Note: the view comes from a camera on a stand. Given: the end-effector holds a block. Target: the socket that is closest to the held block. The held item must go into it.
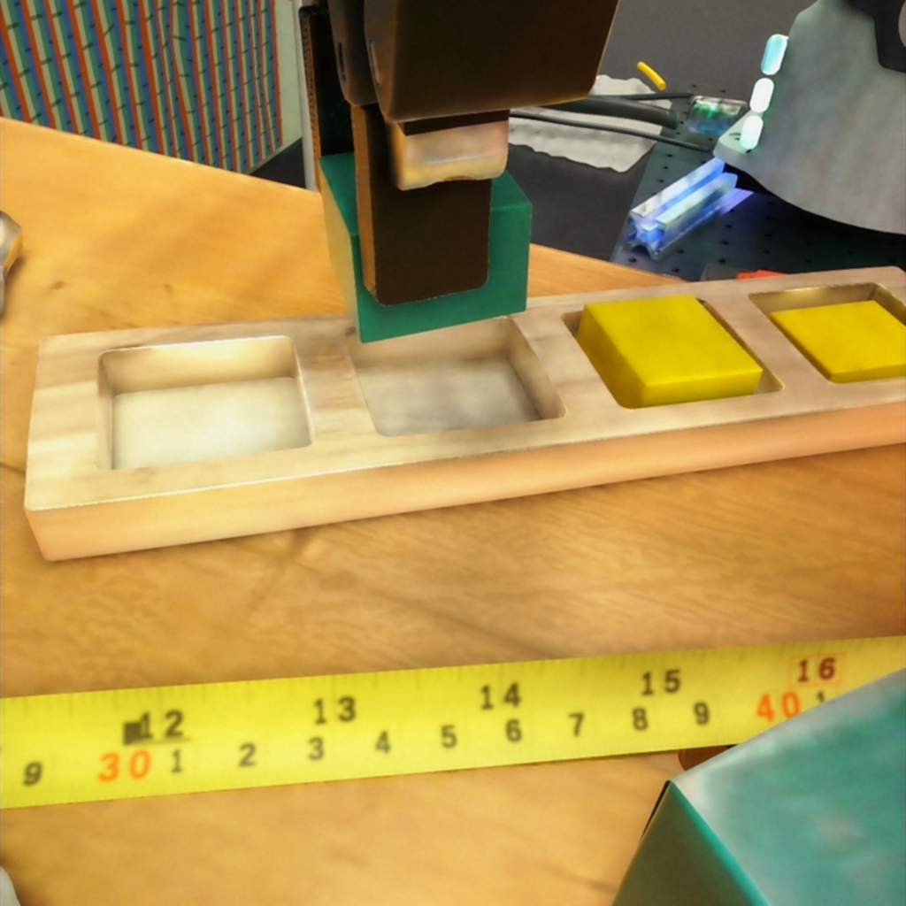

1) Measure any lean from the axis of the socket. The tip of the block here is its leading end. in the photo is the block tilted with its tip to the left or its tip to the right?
right

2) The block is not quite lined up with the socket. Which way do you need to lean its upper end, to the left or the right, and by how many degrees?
To the right, 5°

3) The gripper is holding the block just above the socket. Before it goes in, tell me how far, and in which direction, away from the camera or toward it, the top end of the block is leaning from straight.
4 degrees, toward the camera

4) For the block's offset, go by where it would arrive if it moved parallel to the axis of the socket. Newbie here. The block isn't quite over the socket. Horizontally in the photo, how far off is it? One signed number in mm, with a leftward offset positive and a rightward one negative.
+7.1 mm

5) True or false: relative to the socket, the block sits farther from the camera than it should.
True
